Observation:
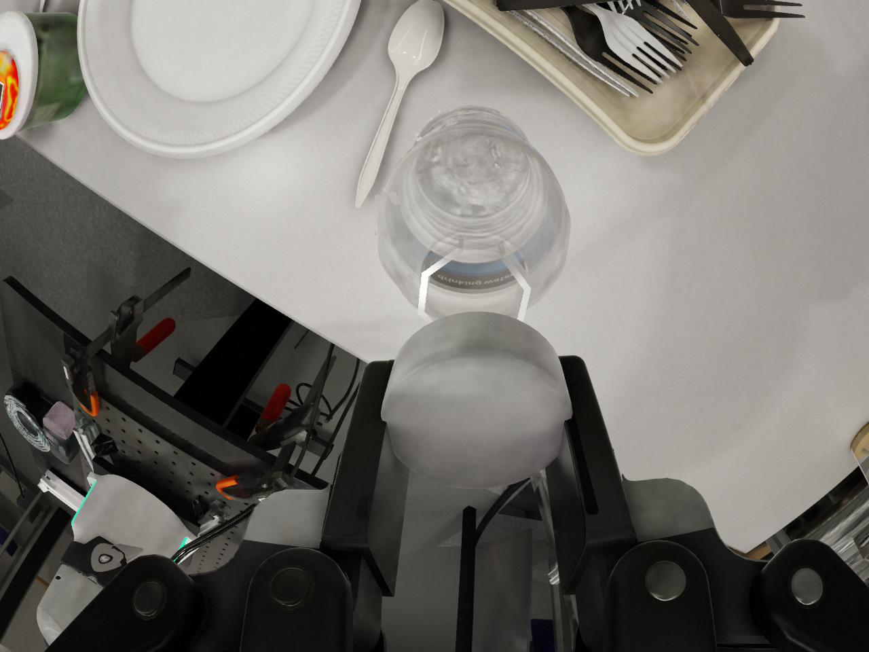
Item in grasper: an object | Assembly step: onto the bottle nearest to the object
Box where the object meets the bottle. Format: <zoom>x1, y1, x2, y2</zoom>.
<zoom>370, 210, 690, 530</zoom>
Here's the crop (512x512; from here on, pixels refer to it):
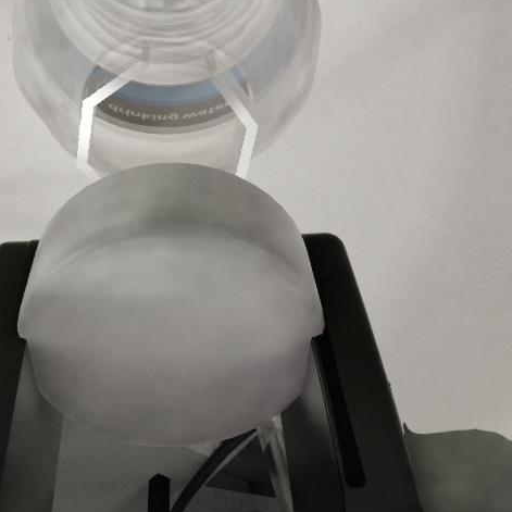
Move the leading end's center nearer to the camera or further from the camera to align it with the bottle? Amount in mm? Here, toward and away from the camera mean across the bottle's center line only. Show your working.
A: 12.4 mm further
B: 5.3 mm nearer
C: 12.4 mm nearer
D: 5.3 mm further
Leading end at x=171, y=278, bottle at x=167, y=145
Gap along the axis ≈ 20.9 mm
Pushed straight on, it lands at x=171, y=180
Its miss has a component of 35.0 px further from the camera
Scale that way ≈ 6.66 px/mm
Offset = 35.0 / 6.66 = 5.3 mm
Answer: B
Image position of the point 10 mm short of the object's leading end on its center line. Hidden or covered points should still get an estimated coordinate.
x=170, y=342
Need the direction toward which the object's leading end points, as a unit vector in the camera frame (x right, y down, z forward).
[0.08, -0.51, 0.86]
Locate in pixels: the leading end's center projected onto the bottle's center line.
x=167, y=239
